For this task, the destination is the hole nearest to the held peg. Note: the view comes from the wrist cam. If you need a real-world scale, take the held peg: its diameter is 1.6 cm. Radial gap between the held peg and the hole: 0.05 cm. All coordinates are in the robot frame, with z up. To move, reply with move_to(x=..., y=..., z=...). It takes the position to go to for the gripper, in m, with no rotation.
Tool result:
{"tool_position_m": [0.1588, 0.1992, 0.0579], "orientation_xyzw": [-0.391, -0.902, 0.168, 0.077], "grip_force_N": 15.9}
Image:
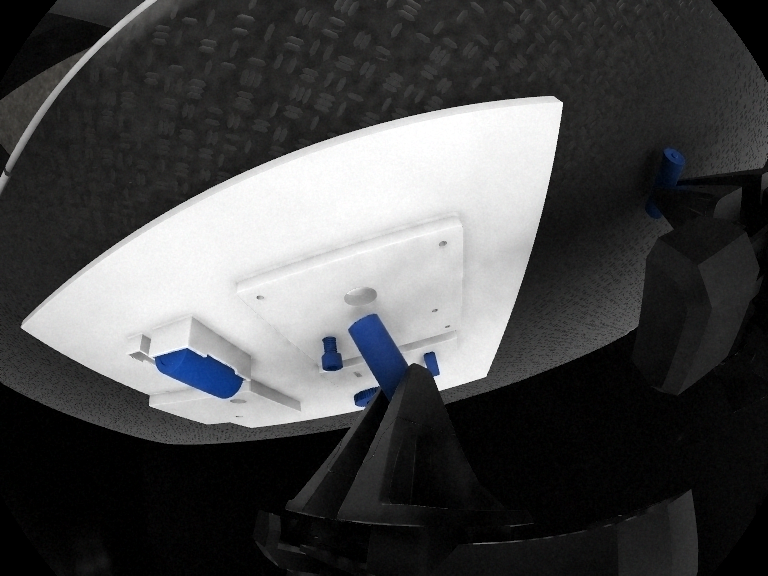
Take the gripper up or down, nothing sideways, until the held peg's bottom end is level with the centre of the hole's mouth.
move_to(x=0.1588, y=0.1992, z=0.0402)
